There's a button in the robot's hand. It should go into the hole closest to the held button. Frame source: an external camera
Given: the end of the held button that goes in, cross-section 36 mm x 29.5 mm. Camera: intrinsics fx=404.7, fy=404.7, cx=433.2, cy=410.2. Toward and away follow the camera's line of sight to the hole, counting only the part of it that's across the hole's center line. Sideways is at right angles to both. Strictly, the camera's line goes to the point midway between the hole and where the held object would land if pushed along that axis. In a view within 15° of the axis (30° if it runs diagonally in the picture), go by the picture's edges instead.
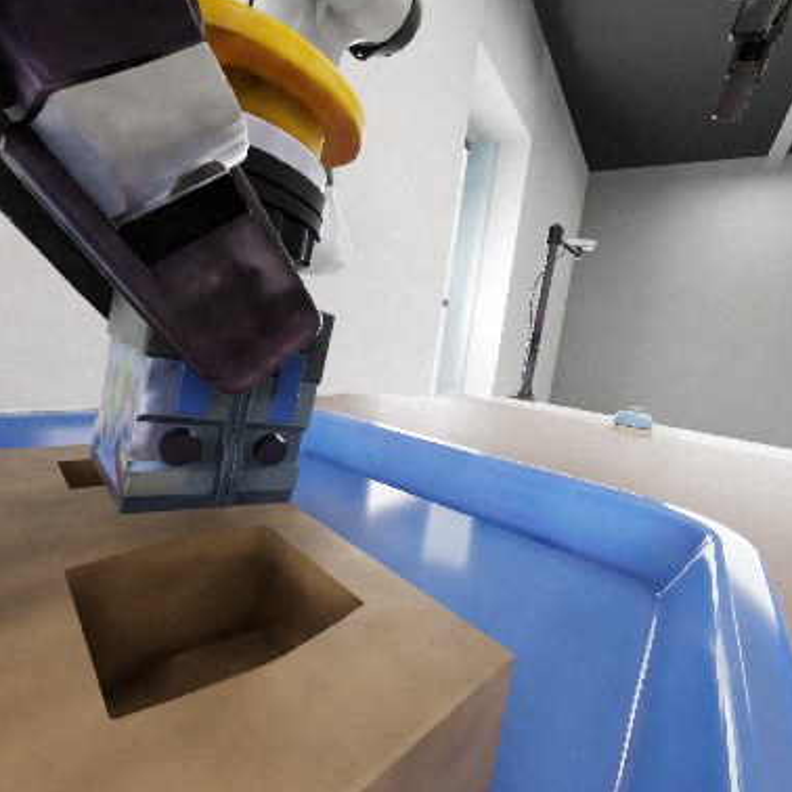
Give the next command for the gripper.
Swing the button's rear end 7° to the left, pivoting on its bottom. Move the button 5 mm to the right and 22 mm toward the viewer. Then push it straight in.
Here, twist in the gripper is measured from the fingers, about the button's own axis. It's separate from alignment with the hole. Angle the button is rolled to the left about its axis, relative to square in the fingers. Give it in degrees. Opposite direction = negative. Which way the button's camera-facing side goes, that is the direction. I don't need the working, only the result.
3
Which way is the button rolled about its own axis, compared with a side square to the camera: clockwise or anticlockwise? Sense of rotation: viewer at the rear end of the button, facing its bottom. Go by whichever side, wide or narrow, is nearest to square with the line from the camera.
Anticlockwise
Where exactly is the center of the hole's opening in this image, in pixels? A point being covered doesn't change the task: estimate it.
[217, 587]
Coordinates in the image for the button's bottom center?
[190, 479]
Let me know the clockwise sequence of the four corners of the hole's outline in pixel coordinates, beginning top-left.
[61, 563], [262, 520], [374, 611], [115, 737]
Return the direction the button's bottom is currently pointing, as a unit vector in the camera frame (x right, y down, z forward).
[-0.23, 0.97, 0.08]
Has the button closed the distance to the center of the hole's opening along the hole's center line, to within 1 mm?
No
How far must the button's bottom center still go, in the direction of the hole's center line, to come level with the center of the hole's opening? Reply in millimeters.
11 mm
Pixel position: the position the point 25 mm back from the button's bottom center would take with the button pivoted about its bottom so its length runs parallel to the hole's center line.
[197, 355]
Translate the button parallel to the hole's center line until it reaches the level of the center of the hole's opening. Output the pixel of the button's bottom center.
[187, 532]
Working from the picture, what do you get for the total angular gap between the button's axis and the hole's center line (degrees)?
7
